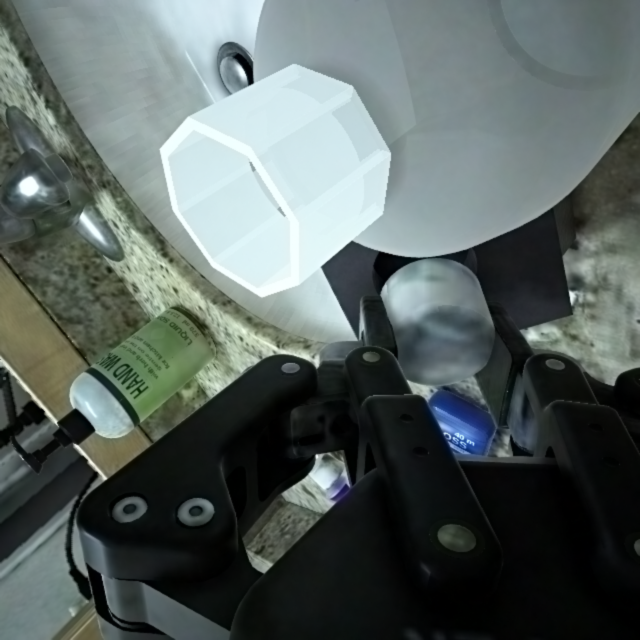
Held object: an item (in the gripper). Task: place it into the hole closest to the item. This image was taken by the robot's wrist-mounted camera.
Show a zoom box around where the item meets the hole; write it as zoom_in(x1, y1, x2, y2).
zoom_in(330, 160, 530, 360)
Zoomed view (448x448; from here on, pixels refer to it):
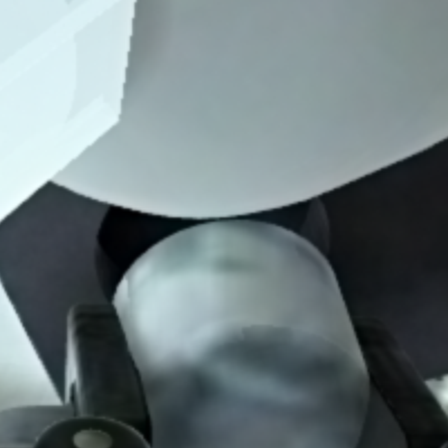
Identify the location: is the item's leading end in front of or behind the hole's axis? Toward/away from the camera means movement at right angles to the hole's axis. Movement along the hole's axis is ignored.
behind
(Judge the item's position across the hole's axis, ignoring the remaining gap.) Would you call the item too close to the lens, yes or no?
No
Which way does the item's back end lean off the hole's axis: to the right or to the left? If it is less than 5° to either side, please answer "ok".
ok
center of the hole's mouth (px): [211, 252]
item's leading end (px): [223, 314]
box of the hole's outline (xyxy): [94, 149, 329, 344]
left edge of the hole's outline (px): [97, 279]
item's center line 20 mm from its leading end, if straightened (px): [245, 411]
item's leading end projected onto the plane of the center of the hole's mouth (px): [212, 263]
